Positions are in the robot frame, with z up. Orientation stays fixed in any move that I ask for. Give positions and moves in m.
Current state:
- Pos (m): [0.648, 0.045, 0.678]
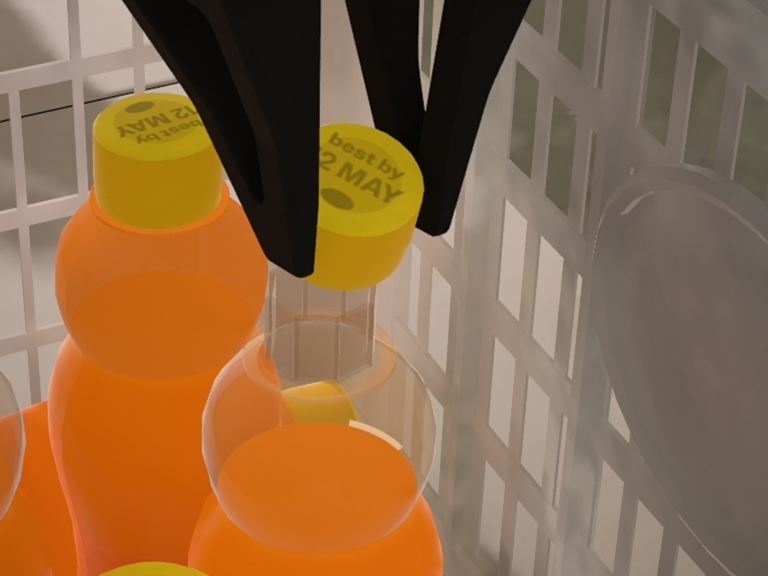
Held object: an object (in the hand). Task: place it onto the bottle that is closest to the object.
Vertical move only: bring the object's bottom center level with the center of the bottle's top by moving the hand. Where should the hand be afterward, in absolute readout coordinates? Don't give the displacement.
[0.648, 0.045, 0.670]
